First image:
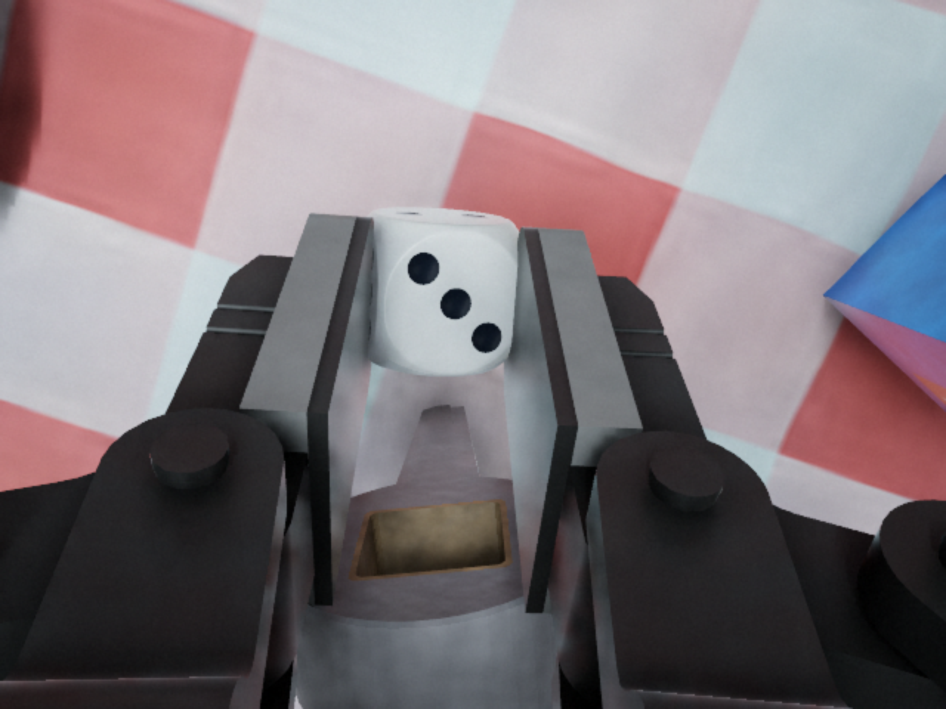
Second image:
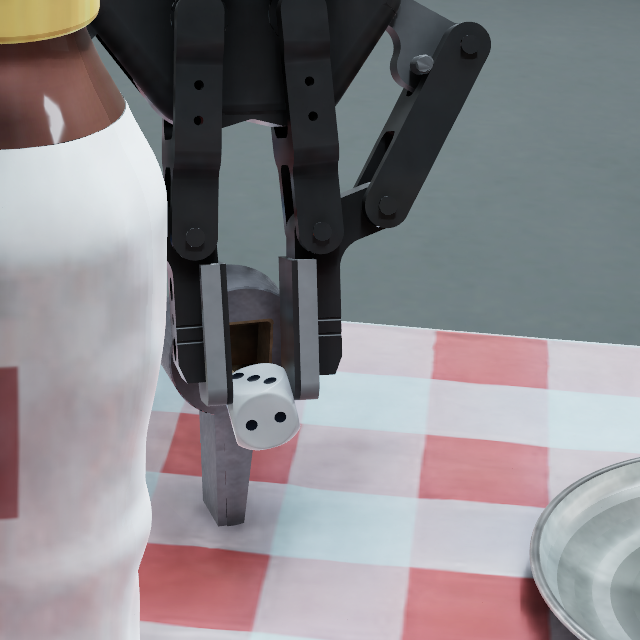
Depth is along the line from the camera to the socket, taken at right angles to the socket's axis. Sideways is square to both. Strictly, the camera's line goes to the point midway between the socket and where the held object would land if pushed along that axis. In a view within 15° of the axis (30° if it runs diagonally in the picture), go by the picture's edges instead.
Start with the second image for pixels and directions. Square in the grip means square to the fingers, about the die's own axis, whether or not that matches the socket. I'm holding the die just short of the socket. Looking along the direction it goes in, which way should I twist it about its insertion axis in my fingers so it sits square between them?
Clockwise
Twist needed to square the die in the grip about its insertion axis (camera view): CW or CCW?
CW
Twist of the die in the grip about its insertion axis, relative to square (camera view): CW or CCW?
CCW
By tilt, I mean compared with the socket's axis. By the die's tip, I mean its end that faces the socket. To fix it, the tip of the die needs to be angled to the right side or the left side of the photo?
It needs to be angled to the left side.
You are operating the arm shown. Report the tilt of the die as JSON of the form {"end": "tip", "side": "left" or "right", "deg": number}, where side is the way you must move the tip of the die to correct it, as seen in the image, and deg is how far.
{"end": "tip", "side": "left", "deg": 7}
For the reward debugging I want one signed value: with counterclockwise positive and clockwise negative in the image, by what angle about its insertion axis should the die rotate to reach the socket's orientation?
-15°
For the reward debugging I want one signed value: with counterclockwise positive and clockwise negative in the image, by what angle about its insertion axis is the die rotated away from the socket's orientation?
15°
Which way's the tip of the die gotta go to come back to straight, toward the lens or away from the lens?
Toward
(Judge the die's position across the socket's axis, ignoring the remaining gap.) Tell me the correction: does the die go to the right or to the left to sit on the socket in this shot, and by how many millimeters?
To the right, 2 millimeters
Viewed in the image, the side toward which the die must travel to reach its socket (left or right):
Right
